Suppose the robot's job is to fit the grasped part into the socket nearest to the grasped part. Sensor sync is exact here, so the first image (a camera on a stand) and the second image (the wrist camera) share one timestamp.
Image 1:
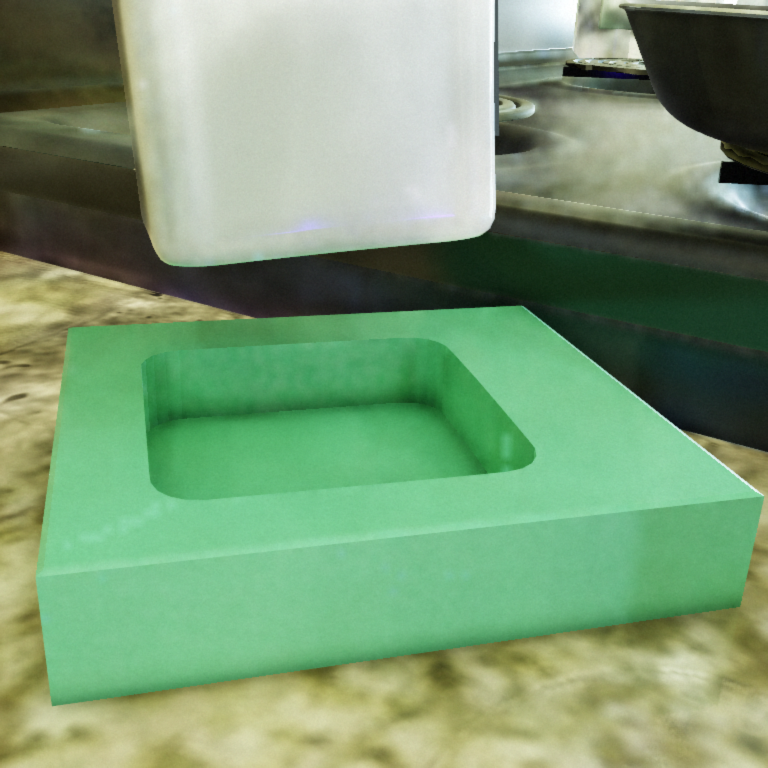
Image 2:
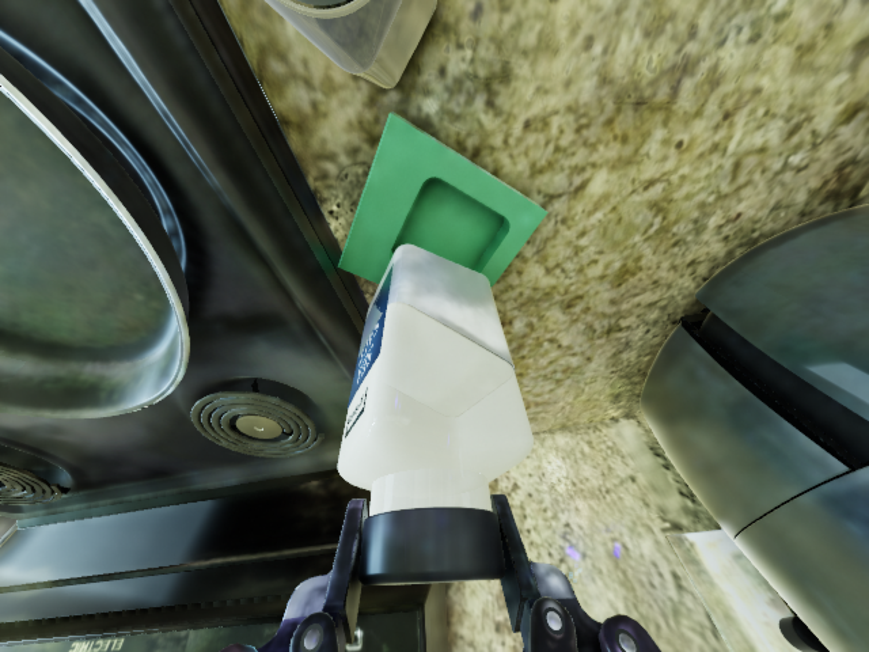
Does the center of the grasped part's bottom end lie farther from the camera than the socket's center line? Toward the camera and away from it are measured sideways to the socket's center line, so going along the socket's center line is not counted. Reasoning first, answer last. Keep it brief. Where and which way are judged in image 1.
Image 1: leading end at (307,233), socket at (324,402)
Image 2: leading end at (426,294), socket at (448,243)
Let g be the gap along the axis, d the offset away from image 1's camera, and s the offset to the right in image 1
s ≈ -4.3 mm
In image 1 it looks 41.1 mm out along the axis: 0.91 g + 0.4 d = 41.1
In image 2 it looks -24.1 mm across the axis (right is positive): -0.78 d - 0.63 s = -24.1
Solving: g = 30.1 mm, d = 34.4 mm
So: Yes
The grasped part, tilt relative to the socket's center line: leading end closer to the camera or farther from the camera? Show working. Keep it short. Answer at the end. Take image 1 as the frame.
If it were straight, the grasped part would be seen about 76° from end-on
It's seen about 82° from end-on
Its back end leans 82 - 76 = 6° farther from the camera, so its leading end points closer to the camera
So: Closer
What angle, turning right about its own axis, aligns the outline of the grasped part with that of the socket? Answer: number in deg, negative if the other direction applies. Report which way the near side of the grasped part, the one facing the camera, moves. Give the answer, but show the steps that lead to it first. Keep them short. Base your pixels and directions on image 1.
Across its leading end, its midline runs from (154,248) to (448,220)
Matched to the socket, that would run from (154,248) to (450,220)
So it's rolled about 1° right
So: -1
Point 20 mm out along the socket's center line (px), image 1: (325,317)
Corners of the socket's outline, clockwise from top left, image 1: (139,352), (437,335), (557,466), (150,506)
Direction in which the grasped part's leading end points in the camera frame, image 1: [0.06, 0.95, 0.29]
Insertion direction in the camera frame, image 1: [-0.04, 0.92, 0.38]
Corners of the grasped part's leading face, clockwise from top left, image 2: (400,238), (490,276), (445,334), (367,310)
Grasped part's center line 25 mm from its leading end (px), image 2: (427,316)
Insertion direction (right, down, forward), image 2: [-0.03, -0.63, 0.78]
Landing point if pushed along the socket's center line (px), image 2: (426,276)
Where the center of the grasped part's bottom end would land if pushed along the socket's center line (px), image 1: (306,348)
